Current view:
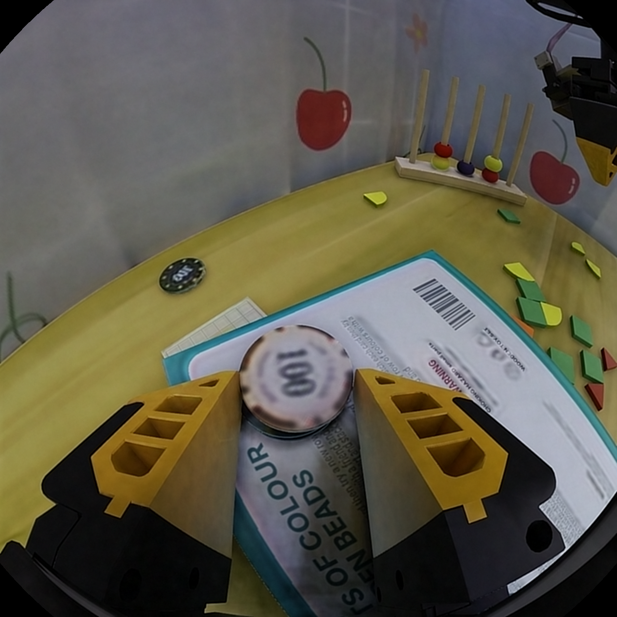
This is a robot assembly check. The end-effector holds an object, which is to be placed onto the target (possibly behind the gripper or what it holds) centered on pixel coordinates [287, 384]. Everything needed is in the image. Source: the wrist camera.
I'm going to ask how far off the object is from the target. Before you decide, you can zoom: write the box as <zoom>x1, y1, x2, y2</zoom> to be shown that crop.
<zoom>160, 290, 410, 540</zoom>
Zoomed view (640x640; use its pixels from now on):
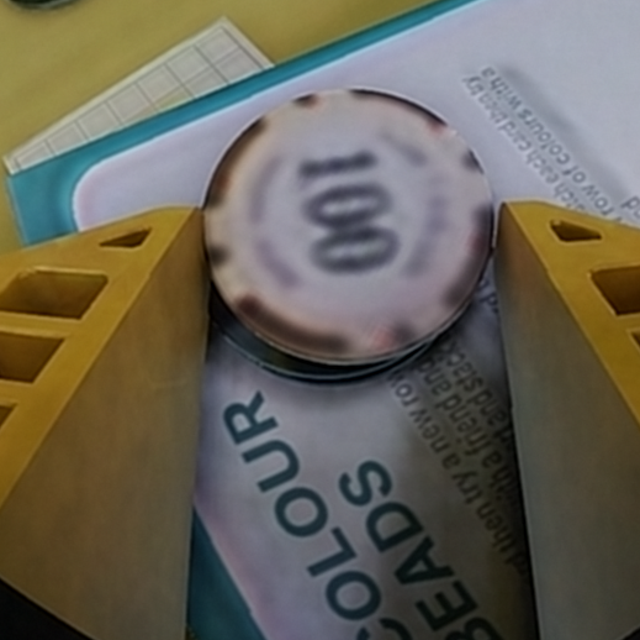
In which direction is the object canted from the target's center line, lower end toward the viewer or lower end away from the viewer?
away
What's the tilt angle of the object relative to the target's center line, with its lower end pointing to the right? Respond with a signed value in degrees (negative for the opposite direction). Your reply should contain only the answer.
1
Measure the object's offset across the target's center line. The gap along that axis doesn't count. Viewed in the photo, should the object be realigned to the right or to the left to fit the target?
Left
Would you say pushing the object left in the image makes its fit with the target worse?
No
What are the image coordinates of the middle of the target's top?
x=325, y=240
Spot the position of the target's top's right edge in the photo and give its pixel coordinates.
x=462, y=220
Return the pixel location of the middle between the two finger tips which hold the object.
x=347, y=234
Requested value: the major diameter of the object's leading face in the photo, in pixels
285
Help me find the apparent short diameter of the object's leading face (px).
265
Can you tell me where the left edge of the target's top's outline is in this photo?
x=188, y=255
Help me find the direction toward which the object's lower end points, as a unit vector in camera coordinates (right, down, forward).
[0.01, 0.56, 0.83]
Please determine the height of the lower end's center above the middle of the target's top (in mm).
5
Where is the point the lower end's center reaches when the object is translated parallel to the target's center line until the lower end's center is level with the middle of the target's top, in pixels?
x=349, y=238
